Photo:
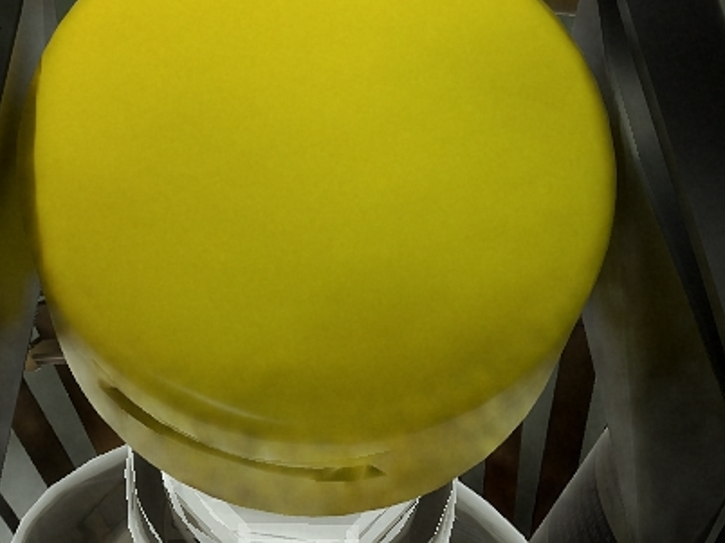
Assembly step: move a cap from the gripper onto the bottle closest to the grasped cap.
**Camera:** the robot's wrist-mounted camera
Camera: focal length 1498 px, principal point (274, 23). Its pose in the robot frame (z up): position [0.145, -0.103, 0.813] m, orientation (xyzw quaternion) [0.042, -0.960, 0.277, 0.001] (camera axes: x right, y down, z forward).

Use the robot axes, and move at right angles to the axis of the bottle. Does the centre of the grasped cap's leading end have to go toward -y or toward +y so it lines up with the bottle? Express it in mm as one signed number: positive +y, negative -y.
-8

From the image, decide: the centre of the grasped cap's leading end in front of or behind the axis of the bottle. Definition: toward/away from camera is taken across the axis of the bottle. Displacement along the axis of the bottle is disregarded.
In front

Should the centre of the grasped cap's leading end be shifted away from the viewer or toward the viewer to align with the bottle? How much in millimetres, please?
8 mm away

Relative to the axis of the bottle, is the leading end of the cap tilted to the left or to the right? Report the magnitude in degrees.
1° right

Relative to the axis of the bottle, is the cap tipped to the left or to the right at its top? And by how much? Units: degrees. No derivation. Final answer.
1° left

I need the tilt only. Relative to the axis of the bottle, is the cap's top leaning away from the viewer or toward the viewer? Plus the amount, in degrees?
1° toward

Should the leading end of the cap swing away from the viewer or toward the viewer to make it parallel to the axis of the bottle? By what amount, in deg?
1° toward

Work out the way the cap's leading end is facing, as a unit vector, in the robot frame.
[-0.01, -0.02, -1.00]

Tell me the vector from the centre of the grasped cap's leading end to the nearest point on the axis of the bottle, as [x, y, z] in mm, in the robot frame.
[-0.9, -7.6, 0.0]

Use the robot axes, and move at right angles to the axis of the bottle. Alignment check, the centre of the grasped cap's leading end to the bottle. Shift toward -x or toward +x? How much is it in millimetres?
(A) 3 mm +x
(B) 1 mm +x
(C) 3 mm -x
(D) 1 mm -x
D
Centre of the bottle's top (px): (298, 396)
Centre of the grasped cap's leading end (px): (308, 248)
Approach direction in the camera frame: [-0.03, 0.53, 0.85]
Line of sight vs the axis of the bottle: 18°
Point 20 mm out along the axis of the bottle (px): (307, 323)

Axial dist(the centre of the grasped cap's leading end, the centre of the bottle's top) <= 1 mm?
No
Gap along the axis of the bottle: 53 mm
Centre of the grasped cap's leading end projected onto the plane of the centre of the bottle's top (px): (283, 473)
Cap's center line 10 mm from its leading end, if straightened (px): (316, 180)
